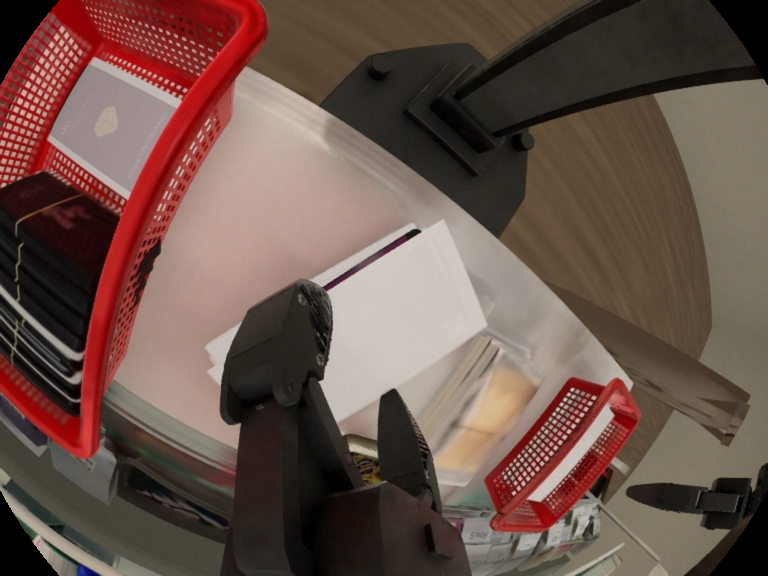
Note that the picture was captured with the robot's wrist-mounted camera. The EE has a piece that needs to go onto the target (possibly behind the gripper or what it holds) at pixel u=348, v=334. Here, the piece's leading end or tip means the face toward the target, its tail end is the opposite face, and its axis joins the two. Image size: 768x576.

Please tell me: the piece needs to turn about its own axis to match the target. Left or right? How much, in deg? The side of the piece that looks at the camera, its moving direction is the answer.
0 degrees
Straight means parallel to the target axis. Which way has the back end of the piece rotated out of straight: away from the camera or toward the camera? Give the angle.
Away from the camera, 7°
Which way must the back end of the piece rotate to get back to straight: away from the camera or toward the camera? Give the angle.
Toward the camera, 7°
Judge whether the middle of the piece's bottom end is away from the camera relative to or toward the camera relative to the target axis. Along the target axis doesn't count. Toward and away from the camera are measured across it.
Away
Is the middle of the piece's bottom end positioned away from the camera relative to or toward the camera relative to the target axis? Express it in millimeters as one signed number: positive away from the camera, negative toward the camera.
+4.8
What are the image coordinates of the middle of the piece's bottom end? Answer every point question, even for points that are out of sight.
[355, 350]
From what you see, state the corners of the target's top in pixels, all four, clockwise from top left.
[224, 353], [419, 224], [464, 311], [289, 425]
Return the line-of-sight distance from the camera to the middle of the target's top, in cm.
20.6 cm
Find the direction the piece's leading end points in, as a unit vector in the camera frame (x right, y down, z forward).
[-0.28, -0.33, 0.90]
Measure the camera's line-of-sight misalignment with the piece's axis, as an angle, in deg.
33
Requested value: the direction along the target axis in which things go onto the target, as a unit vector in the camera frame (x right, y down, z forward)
[-0.25, -0.22, 0.94]
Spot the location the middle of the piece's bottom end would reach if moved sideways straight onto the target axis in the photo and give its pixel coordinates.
[352, 344]
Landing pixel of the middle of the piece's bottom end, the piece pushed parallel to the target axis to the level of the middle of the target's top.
[351, 340]
